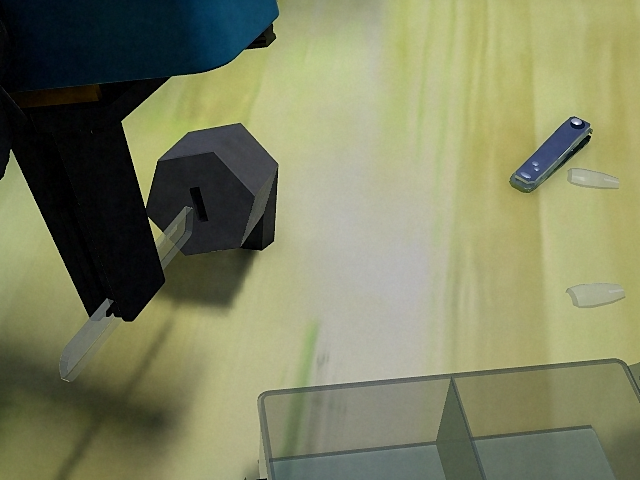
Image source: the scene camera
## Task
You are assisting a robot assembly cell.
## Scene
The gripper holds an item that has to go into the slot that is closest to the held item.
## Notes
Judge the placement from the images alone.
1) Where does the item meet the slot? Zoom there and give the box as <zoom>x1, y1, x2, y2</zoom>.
<zoom>120, 160, 230, 270</zoom>
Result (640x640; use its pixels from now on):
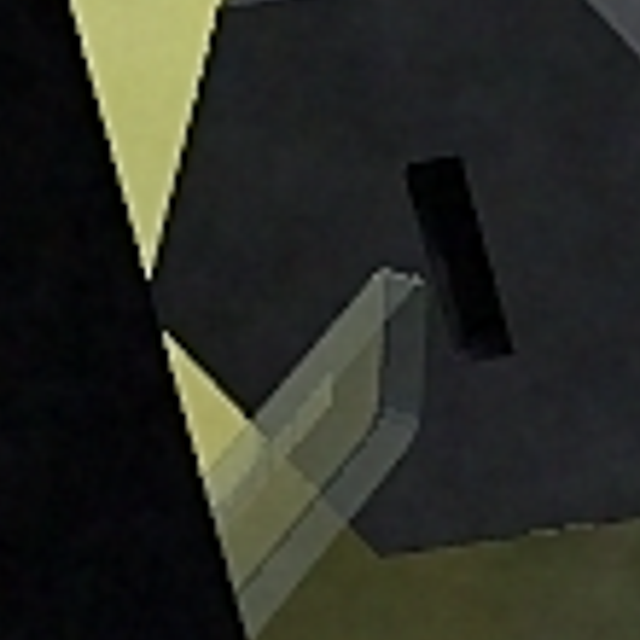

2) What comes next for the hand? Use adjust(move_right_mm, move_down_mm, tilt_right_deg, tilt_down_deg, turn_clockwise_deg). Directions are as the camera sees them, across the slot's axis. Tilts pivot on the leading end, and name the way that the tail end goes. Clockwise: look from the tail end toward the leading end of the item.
adjust(1.1, -2.7, 8, -11, -23)

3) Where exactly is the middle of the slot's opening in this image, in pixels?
[458, 260]

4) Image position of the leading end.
[404, 345]

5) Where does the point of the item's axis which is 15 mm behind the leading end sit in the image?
[299, 470]

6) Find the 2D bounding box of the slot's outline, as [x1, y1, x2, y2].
[401, 155, 515, 364]

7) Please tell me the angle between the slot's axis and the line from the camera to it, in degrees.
26

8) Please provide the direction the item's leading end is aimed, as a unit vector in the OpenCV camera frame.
[0.33, -0.52, 0.79]

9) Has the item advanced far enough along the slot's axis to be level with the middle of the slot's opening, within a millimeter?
no

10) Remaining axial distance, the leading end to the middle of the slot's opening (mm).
8.5 mm

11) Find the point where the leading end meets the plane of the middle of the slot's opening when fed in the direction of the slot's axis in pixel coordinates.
[444, 298]

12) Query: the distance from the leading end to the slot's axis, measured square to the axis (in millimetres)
2.9
